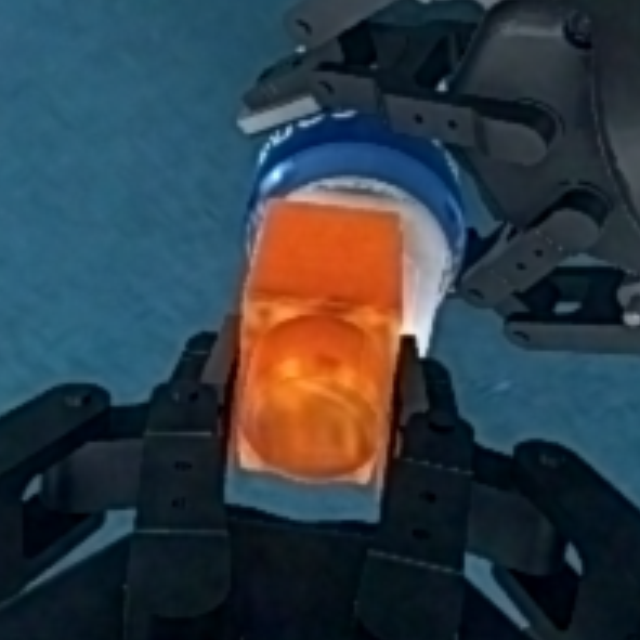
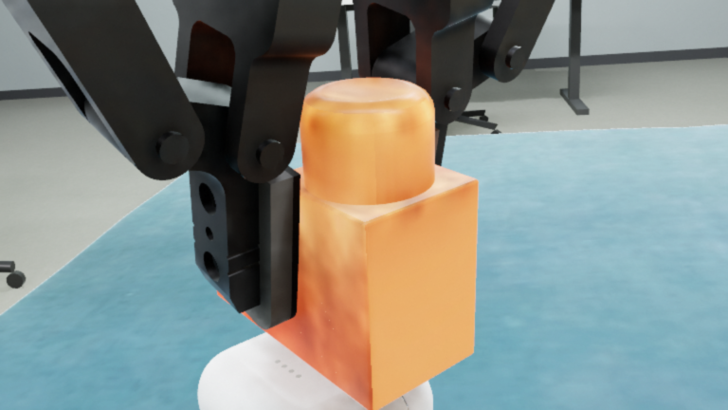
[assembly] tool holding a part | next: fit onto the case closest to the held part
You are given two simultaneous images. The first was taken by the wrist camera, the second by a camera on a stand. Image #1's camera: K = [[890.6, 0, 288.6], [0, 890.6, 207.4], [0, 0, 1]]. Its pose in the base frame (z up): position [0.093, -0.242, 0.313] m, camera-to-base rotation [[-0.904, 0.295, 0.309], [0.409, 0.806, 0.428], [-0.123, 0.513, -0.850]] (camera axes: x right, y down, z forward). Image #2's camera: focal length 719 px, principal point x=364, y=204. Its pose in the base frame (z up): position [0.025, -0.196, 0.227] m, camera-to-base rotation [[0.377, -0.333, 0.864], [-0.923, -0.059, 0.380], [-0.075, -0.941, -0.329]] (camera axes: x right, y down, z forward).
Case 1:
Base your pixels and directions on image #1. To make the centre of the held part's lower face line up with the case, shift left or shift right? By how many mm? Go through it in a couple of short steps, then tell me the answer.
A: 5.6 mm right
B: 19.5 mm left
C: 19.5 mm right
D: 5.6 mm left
Leading end at x=321, y=318, case at x=345, y=313
Gap along the axis ≈ 9.4 mm
Pushed straight on, it lands at x=325, y=295
Its miss has a component of 22.7 px left
Scale that way ≈ 4.04 px/mm
Offset = 22.7 / 4.04 = 5.6 mm
Answer: A
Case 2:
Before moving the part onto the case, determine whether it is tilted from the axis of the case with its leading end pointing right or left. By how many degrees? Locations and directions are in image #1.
left, 1°
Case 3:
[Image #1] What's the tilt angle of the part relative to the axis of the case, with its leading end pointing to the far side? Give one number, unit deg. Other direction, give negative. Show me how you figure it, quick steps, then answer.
Leading end at x=321, y=318
50 mm back along its center line: x=305, y=465
If it were straight, that would be at x=297, y=481
The difference has a component of 15.7 px to the near side
At about 3.69 px/mm, that's 15.7 / 3.69 = 4.3 mm
Its back end leans asin(4.3 / 50) = 5° that way, so its leading end points to the far side
Answer: +5
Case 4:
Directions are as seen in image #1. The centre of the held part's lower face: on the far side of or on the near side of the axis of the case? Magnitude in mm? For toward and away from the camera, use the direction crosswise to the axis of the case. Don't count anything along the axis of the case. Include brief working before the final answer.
Image #1: leading end at x=321, y=318, case at x=345, y=313
Image #2: leading end at x=335, y=322, case at x=308, y=358
Let g be the gap along the axis, d the offset away from image #1's camera, and s the offset to the right in image #1
s ≈ -5.6 mm
In image #1 it looks 1.9 mm out along the axis: 0.61 g + 0.79 d + 0.02 s = 1.9
In image #2 it looks 7.5 mm out along the axis: 0.86 g + 0.44 d - 0.27 s = 7.5
Solving: g = 9.4 mm, d = -4.7 mm
Answer: near side, 4.7 mm
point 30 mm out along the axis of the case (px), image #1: x=336, y=397
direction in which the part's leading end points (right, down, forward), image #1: [0.09, -0.44, 0.89]
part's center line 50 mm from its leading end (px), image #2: x=322, y=118
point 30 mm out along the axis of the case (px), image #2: x=295, y=243
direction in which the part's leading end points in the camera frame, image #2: [0.04, 0.91, 0.40]
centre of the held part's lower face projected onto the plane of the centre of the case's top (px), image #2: x=339, y=357
